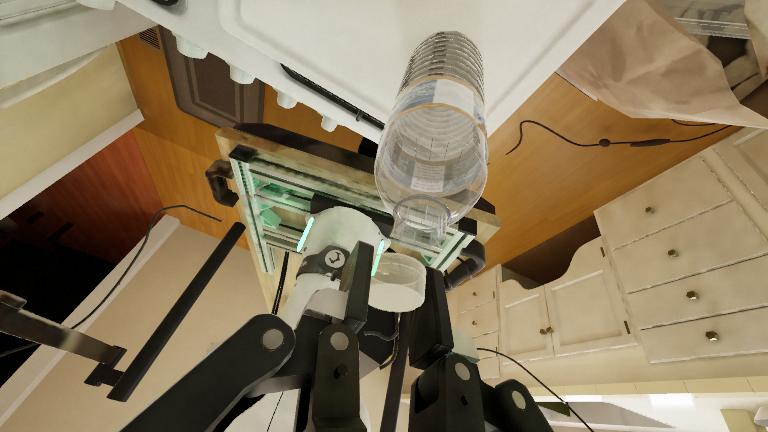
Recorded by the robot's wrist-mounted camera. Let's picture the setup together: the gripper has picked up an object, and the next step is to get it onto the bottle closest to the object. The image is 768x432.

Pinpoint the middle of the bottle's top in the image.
[418, 235]
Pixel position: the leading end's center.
[394, 270]
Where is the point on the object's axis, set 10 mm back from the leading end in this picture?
[392, 291]
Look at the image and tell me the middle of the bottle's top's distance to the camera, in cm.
12.7 cm
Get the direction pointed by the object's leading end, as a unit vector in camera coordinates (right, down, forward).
[0.12, -0.74, 0.66]
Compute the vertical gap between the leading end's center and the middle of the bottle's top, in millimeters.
17.5
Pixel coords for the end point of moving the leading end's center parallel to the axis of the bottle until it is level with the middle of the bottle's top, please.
[401, 238]
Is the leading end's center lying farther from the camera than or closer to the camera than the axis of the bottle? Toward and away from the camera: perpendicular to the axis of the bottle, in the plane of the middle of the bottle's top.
farther
